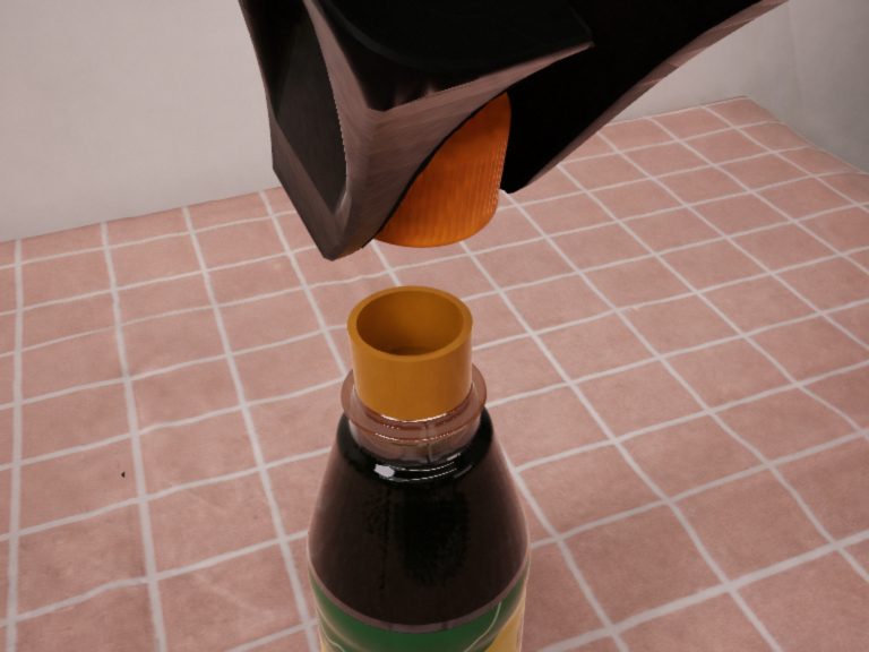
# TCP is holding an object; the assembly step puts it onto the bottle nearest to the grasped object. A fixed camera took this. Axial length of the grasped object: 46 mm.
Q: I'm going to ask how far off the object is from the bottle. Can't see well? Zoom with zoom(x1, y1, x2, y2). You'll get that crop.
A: zoom(230, 40, 650, 460)
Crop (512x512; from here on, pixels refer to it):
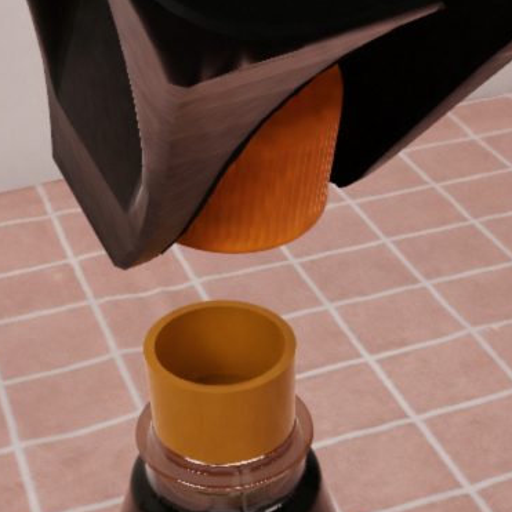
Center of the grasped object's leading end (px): (221, 182)
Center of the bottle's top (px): (219, 343)
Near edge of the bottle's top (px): (221, 393)
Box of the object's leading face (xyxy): [114, 118, 327, 255]
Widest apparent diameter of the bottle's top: 153 px
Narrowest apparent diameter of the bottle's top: 92 px
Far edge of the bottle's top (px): (218, 299)
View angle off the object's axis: 51°
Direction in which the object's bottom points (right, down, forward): [-0.12, 0.66, 0.74]
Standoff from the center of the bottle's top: 30.4 mm
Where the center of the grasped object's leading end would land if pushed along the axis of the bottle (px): (226, 347)
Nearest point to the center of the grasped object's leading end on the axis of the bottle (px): (213, 179)

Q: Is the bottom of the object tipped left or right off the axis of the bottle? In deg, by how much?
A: Left, 7°

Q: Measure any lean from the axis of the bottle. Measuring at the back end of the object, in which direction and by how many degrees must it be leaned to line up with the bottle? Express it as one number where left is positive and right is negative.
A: +7°

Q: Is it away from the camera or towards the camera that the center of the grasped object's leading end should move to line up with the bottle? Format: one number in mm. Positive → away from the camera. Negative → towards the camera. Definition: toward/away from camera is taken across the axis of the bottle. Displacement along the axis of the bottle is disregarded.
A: 1.2

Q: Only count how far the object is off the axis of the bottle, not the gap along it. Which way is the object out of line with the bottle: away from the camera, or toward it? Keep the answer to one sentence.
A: It is out of line toward the camera.

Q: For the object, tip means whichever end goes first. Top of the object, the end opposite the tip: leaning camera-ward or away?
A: Camera-ward

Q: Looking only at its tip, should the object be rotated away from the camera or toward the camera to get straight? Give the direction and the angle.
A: Toward the camera, 11°
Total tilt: 13°
